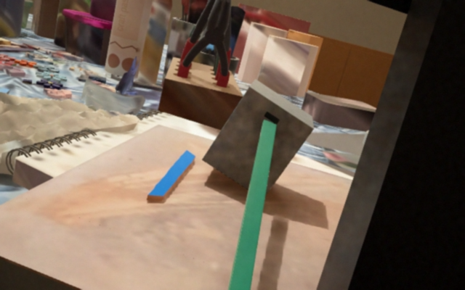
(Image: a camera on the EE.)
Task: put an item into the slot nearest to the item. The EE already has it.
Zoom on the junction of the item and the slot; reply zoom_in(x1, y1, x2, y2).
zoom_in(220, 80, 320, 180)
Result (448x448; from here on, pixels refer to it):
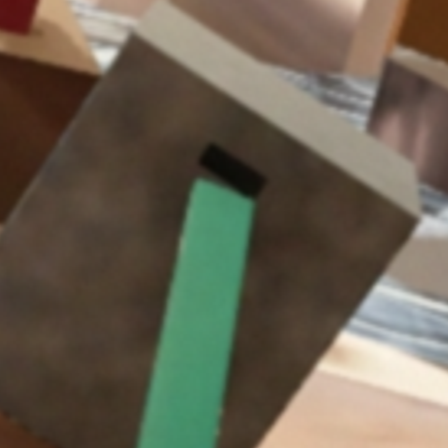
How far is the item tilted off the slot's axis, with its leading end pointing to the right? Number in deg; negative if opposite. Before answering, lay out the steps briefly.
Leading end at (223, 195)
50 mm back along its center line: (193, 352)
If it were straight, that would be at (197, 280)
The difference has a component of 3.4 px to the left
At about 8.25 px/mm, that's 3.4 / 8.25 = 0.4 mm
Its back end leans asin(0.4 / 50) = 0° that way
=> 0
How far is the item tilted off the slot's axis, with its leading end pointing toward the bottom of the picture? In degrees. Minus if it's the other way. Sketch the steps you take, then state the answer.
Leading end at (223, 195)
50 mm back along its center line: (193, 352)
If it were straight, that would be at (197, 280)
The difference has a component of 74.3 px toward the bottom of the picture
At about 7.9 px/mm, that's 74.3 / 7.9 = 9.4 mm
Its back end leans asin(9.4 / 50) = 11° that way, so its leading end points toward the top of the picture
=> -11
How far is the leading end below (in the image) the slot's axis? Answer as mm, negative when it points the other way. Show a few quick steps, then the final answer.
Leading end at (223, 195), slot at (232, 171)
Gap along the axis ≈ 6.4 mm
Pushed straight in, it lands at (225, 186)
Its miss has a component of 15.2 px toward the bottom of the picture
Scale that way ≈ 6.66 px/mm
Offset = 15.2 / 6.66 = 2.3 mm
=> 2.3
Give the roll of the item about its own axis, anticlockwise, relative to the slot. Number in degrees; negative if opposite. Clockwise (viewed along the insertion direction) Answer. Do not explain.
11
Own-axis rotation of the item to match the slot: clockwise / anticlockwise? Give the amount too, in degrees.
clockwise, 11°
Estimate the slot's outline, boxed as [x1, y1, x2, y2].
[196, 141, 269, 201]
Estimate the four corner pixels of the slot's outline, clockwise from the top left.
(210, 141), (269, 179), (254, 201), (196, 162)
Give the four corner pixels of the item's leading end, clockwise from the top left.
(197, 176), (255, 198), (249, 213), (190, 191)
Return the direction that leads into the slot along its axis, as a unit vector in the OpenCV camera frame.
[0.14, -0.25, 0.96]
